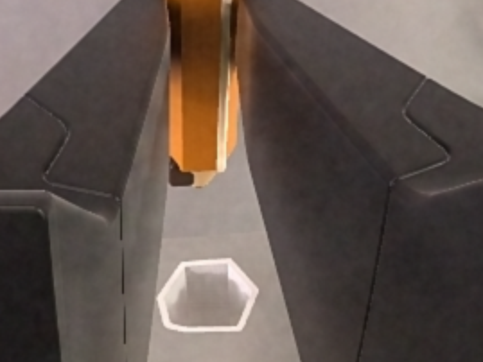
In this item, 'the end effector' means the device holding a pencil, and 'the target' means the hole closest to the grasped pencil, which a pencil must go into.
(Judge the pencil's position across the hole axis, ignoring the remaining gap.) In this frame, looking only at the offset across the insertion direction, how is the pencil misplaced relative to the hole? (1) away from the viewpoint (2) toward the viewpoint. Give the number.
1
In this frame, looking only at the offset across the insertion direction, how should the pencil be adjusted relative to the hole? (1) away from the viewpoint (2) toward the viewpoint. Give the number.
2
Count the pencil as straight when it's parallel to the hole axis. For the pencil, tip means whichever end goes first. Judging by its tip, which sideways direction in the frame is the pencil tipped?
Left
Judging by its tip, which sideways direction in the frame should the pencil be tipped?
Right
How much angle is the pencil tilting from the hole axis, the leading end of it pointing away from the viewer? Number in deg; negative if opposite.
7.0
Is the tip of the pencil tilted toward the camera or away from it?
away
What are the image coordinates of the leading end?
[198, 188]
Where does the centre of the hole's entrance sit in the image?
[207, 296]
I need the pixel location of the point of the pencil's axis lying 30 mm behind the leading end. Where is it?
[200, 46]
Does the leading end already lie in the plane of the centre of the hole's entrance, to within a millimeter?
no
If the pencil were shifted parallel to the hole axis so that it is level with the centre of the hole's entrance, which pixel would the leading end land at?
[203, 253]
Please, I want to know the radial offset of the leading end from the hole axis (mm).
8.7 mm
